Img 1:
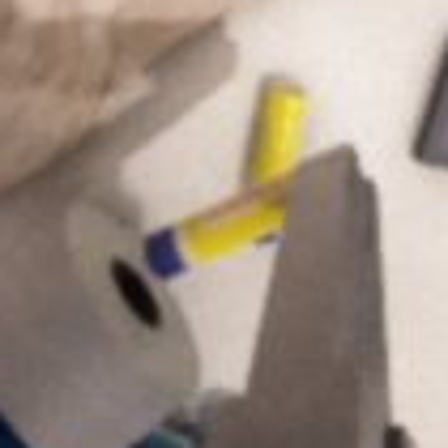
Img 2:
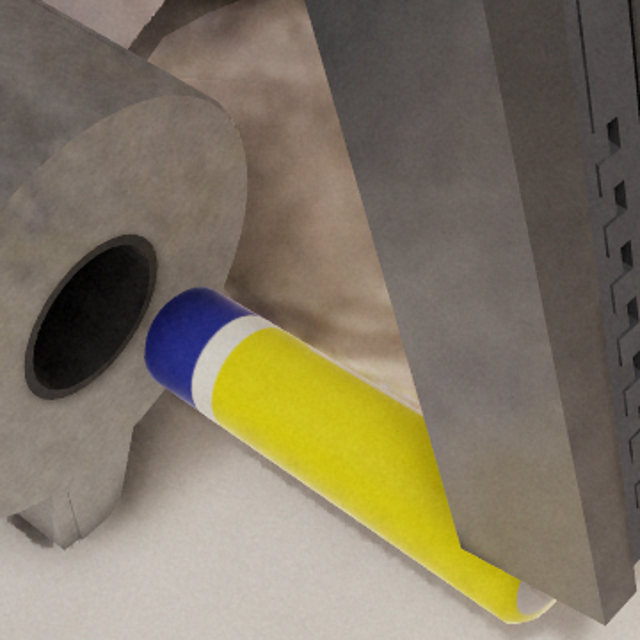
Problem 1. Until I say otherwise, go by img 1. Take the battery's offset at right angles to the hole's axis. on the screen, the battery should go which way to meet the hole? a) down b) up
a
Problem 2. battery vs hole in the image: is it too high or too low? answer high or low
high
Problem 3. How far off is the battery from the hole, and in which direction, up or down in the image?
4 mm up
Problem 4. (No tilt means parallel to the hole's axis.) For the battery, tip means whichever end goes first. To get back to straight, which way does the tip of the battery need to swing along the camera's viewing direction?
Toward the camera
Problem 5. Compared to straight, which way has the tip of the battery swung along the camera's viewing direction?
Away from the camera
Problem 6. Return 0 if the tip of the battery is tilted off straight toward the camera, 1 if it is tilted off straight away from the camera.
1
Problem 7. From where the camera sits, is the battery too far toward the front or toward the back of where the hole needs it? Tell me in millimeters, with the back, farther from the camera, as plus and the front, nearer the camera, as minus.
-2 mm
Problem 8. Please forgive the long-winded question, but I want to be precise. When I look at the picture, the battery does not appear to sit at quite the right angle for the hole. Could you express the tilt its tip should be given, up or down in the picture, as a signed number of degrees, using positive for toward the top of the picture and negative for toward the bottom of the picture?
-13°
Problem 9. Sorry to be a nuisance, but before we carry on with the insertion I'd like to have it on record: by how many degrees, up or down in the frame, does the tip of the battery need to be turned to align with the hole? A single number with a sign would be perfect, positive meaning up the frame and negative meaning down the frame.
-13°
